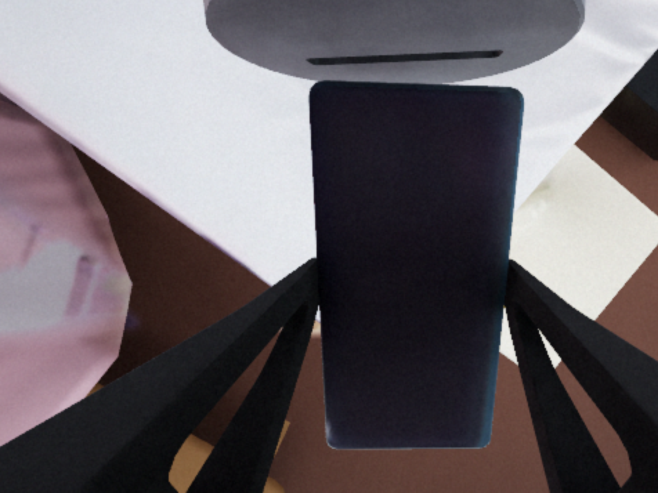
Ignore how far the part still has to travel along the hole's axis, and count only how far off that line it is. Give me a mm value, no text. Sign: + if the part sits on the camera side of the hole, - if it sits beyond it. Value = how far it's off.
12.1
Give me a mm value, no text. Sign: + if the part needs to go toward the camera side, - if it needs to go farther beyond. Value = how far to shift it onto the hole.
-12.1
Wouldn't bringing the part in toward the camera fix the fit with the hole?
No
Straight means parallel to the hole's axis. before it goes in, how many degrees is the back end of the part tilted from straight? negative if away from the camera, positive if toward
-5°
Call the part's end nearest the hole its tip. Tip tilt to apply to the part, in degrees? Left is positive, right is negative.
+4°
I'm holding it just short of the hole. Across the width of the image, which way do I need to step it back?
To the left.
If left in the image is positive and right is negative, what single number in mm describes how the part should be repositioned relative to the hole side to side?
+4.2 mm
